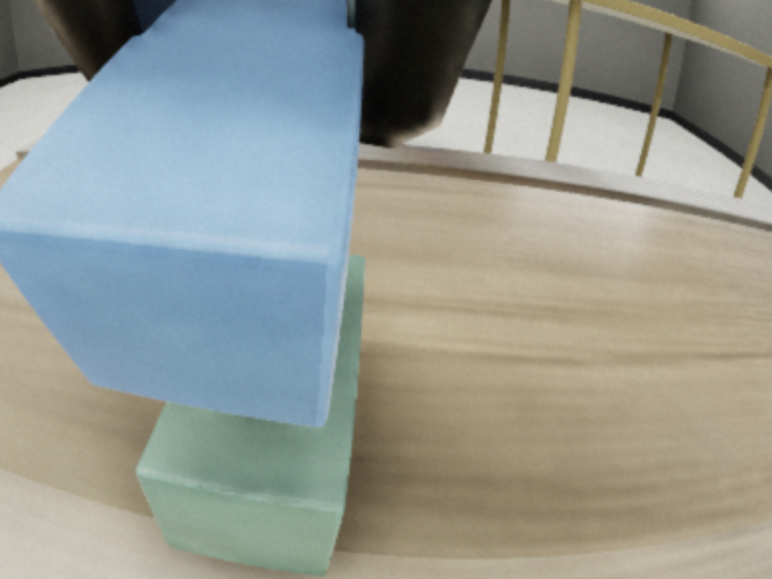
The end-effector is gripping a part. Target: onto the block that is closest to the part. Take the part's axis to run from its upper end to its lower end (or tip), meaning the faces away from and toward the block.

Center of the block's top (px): (277,340)
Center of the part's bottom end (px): (255,216)
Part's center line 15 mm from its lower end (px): (245,132)
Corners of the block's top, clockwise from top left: (237,242), (366,254), (346,512), (129,472)
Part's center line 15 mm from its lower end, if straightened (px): (252,118)
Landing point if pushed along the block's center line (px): (259,337)
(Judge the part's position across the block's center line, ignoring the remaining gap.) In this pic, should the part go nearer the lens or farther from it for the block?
Nearer
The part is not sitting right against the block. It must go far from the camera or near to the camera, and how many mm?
Near to the camera, by 1 mm.
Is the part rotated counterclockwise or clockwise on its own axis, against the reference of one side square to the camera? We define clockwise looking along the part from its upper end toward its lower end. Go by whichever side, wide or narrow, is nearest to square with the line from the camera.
Clockwise
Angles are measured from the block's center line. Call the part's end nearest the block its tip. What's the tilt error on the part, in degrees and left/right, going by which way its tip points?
3° right
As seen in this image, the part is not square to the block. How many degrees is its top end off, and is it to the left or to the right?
3 degrees, to the left
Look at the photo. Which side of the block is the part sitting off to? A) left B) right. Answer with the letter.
A
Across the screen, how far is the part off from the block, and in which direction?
3 mm to the left
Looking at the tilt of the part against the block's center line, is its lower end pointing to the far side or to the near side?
Far side
